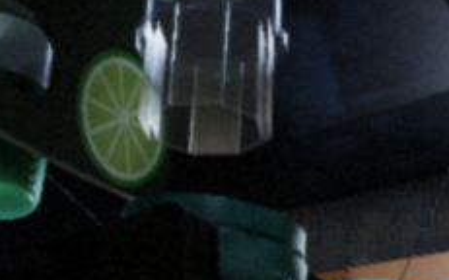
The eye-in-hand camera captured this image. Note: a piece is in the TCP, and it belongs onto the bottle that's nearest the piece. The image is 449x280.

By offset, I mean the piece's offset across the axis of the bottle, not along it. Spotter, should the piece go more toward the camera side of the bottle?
No

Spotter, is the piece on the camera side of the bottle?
Yes

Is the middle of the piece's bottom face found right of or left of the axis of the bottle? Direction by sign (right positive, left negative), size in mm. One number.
2.0

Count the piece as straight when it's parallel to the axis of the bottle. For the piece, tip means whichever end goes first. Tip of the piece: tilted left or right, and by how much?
Right by 4°
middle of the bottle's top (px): (205, 129)
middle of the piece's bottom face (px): (213, 224)
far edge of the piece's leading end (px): (211, 250)
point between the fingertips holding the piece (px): (198, 259)
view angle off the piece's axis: 73°
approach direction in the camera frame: [0.08, -0.87, 0.49]
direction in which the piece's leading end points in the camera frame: [0.15, -0.88, 0.46]
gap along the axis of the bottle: 18.5 mm
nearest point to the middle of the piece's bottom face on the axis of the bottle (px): (197, 246)
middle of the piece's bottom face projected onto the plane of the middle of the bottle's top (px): (220, 102)
